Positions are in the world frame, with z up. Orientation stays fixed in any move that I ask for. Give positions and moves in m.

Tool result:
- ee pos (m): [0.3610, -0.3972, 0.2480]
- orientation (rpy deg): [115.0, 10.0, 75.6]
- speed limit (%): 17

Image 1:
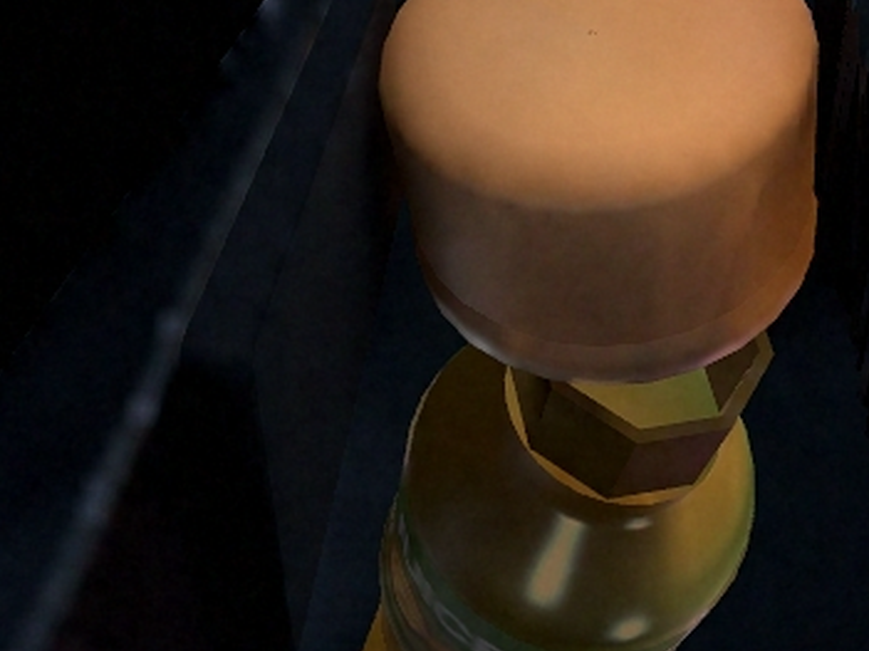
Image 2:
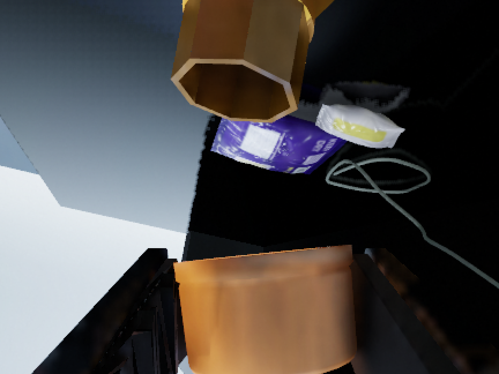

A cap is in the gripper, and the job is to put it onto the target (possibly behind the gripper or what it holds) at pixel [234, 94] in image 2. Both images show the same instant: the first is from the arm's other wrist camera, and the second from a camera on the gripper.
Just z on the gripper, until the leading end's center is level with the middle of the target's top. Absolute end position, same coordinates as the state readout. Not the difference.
[0.3610, -0.3972, 0.2166]
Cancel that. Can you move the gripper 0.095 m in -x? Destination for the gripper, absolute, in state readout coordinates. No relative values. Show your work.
Now at [0.3610, -0.3972, 0.2480]
Move by [-0.0950, 0.0000, 0.0000]
x: 0.3610 - 0.0950 = 0.2660
y: -0.3972 + 0.0000 = -0.3972
z: 0.2480 + 0.0000 = 0.2480
Final answer: [0.2660, -0.3972, 0.2480]
